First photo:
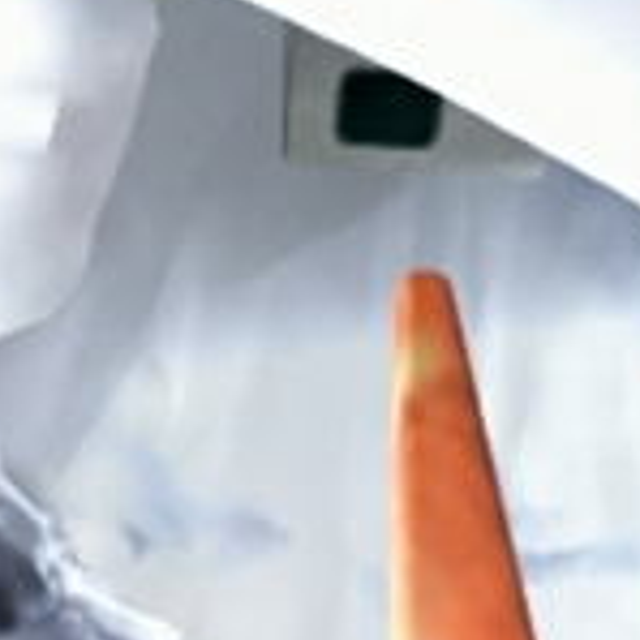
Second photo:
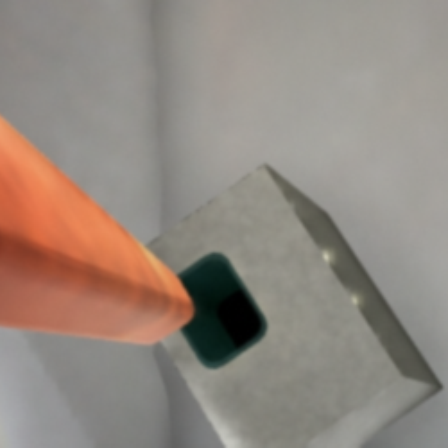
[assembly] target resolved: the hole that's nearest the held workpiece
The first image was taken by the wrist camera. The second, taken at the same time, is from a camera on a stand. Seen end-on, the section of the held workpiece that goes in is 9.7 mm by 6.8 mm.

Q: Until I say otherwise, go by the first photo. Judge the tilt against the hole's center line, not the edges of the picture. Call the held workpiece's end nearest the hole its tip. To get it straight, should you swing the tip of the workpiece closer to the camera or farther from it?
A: closer
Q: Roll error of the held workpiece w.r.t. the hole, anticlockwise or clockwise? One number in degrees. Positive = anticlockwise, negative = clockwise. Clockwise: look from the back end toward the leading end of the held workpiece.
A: -2
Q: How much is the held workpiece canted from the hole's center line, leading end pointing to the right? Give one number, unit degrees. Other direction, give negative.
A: -3
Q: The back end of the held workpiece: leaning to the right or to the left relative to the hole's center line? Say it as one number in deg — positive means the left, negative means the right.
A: -3
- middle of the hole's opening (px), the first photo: (389, 109)
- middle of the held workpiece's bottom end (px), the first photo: (422, 293)
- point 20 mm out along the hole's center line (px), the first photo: (391, 224)
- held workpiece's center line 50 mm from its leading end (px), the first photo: (454, 584)
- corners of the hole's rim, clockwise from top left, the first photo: (345, 70), (442, 76), (431, 147), (337, 141)
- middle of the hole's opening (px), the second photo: (214, 310)
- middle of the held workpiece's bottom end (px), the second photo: (160, 309)
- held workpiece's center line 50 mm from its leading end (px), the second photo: (38, 238)
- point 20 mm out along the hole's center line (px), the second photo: (170, 296)
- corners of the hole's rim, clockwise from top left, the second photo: (162, 292), (219, 252), (267, 328), (209, 368)
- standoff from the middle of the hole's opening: 31.9 mm
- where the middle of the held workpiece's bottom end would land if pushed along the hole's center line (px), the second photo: (232, 329)
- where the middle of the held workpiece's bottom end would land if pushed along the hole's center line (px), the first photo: (417, 105)
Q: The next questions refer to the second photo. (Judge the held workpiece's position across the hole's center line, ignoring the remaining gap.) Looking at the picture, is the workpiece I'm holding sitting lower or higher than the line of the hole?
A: lower
